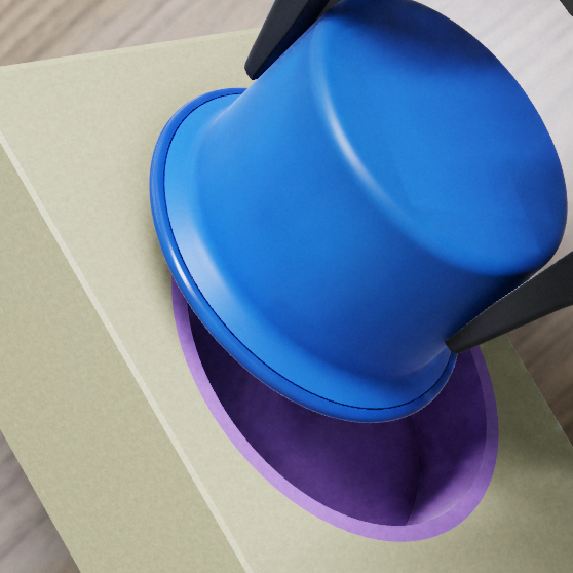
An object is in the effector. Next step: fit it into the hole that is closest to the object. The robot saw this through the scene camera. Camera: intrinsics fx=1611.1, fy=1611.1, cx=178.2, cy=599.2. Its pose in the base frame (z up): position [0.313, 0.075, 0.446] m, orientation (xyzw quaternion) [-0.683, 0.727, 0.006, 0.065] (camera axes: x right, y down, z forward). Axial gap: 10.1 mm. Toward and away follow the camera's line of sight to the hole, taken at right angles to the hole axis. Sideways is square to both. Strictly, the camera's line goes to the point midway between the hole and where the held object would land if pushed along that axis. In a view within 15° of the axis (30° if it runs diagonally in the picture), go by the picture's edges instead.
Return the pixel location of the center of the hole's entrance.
x=344, y=354

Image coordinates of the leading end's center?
x=308, y=255

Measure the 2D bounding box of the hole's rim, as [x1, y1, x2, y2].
[188, 191, 486, 525]

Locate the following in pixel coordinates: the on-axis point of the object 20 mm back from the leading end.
x=366, y=202

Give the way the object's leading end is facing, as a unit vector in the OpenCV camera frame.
[-0.54, 0.38, 0.75]

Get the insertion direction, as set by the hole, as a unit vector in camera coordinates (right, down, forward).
[-0.54, 0.37, 0.75]

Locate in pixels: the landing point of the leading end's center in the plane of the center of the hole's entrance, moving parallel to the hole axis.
x=280, y=279

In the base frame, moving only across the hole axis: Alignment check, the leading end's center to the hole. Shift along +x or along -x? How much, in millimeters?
16.5 mm -x

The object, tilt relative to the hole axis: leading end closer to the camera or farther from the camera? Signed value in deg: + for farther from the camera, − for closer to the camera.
0

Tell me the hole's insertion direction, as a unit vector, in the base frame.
[-0.28, 0.63, -0.72]

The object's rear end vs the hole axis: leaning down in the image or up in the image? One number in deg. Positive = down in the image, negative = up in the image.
0

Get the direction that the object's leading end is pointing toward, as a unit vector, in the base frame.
[-0.28, 0.63, -0.72]

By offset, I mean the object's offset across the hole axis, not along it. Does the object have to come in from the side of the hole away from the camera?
No

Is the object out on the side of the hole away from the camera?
No

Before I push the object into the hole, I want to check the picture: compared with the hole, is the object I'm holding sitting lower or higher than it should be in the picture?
higher

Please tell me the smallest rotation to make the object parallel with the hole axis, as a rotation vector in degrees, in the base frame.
[0, 0, 0]

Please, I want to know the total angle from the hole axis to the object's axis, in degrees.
0
